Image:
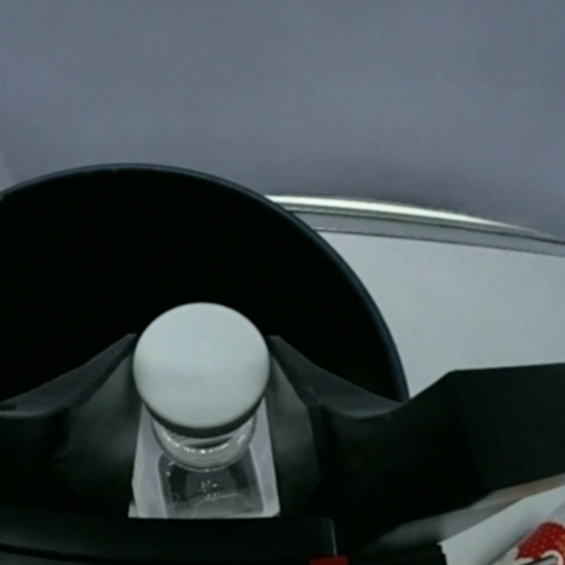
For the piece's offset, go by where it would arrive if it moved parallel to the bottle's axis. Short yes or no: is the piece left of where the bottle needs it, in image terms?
No
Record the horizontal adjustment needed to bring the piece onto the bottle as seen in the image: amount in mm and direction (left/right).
0.9 mm left
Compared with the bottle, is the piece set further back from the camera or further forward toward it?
Further back
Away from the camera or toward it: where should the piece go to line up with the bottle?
Toward it
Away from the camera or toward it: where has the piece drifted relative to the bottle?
Away from it
